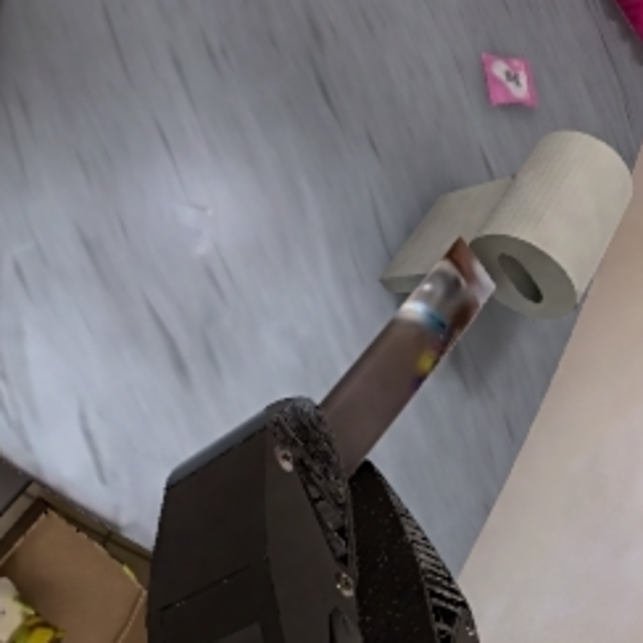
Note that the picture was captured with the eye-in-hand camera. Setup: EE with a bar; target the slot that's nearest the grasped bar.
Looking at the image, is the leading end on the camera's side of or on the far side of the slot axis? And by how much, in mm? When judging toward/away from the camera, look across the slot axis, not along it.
3 mm to the far side
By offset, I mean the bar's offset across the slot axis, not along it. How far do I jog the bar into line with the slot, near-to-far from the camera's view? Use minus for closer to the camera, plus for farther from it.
-3 mm
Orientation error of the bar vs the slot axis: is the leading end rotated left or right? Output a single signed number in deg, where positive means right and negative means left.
4
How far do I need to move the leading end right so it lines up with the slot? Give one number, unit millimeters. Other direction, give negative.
14
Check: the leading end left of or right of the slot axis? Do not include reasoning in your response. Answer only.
left
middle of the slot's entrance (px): (520,278)
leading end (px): (478,261)
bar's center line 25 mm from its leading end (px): (434,317)
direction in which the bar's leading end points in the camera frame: [0.61, -0.70, 0.37]
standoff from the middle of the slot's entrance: 1 mm
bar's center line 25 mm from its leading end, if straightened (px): (439,320)
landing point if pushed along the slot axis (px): (480,259)
